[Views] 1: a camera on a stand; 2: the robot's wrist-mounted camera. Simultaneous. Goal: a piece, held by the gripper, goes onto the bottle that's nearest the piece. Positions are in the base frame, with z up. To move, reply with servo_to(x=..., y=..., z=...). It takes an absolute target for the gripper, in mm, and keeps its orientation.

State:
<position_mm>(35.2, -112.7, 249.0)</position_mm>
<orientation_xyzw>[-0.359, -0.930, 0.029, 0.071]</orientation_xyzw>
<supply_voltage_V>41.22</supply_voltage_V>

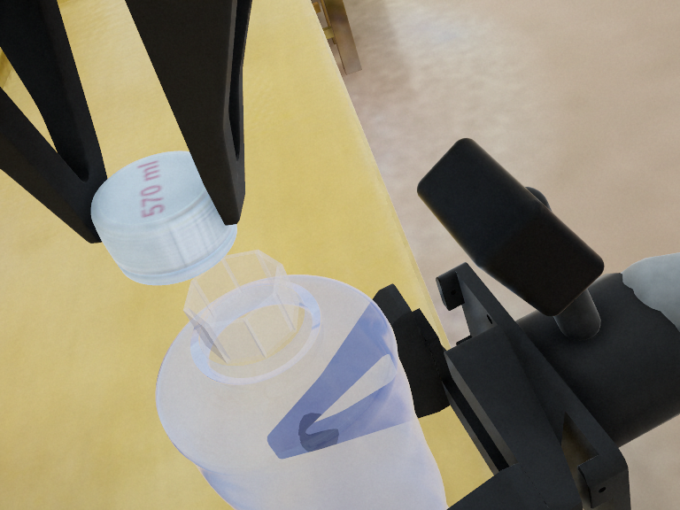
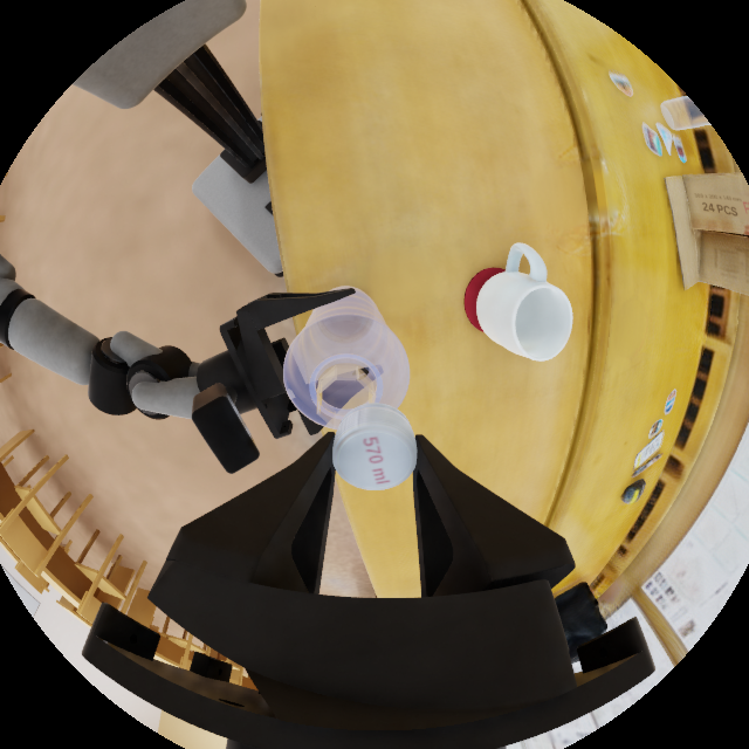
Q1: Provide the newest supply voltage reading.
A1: 41.22 V
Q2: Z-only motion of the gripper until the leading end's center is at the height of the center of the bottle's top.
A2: servo_to(x=35.2, y=-112.7, z=238.8)
